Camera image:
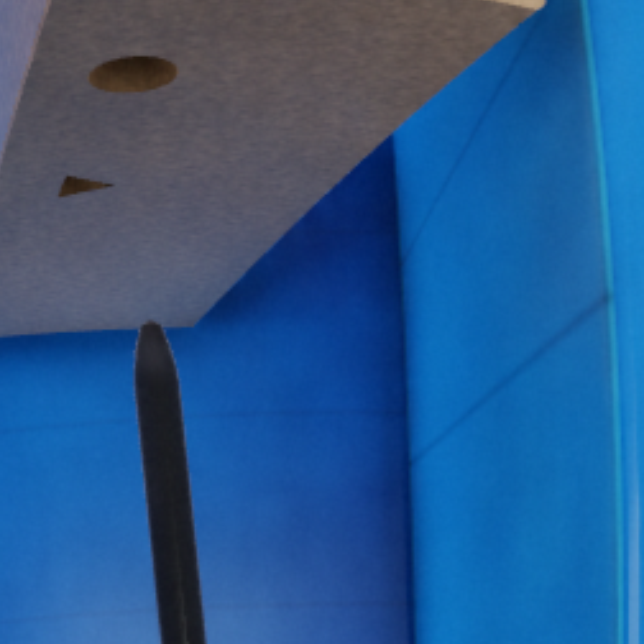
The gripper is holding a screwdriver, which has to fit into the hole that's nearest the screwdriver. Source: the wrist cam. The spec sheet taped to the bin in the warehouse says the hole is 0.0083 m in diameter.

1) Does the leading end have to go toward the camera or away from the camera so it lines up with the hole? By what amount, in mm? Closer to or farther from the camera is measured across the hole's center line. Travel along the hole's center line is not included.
away, 0.1 mm
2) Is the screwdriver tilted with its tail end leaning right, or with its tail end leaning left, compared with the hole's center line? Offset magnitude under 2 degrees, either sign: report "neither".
neither
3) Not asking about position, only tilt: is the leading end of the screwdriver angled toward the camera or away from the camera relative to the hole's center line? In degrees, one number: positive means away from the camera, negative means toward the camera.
3
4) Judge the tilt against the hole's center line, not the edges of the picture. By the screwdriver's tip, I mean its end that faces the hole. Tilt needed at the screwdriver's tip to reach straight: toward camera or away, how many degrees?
Toward, 3°
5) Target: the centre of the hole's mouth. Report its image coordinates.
(133, 75)
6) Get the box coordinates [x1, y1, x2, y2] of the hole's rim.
[88, 56, 178, 92]
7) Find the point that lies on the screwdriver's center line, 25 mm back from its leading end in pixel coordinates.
(176, 575)
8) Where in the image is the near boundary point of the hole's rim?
(131, 56)
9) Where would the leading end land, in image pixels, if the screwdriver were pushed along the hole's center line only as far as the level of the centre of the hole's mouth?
(127, 75)
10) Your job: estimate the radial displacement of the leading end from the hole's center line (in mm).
0.6 mm
